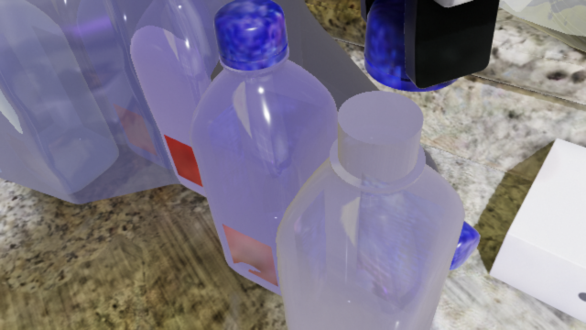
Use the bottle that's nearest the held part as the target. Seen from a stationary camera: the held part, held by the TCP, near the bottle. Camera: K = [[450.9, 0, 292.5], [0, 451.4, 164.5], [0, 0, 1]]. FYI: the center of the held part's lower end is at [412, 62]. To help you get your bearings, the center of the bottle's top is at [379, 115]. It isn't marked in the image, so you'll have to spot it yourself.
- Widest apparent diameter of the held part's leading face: 100 px
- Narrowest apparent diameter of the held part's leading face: 54 px
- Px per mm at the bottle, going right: 3.3
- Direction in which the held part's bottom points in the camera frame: [0.06, 0.70, 0.71]
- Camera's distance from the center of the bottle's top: 14.2 cm
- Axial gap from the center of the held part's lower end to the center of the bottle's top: 8.2 mm
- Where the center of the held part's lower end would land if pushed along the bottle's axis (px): [409, 84]

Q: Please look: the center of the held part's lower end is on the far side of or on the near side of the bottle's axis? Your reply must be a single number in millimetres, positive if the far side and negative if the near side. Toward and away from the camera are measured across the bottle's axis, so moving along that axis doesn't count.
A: +17.7

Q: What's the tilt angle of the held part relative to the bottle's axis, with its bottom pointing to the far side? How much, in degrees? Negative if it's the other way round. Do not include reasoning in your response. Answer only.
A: +1

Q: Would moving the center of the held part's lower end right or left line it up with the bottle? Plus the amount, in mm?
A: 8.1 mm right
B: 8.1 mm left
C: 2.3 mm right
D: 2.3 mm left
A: B

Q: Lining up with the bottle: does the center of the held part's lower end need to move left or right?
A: Left
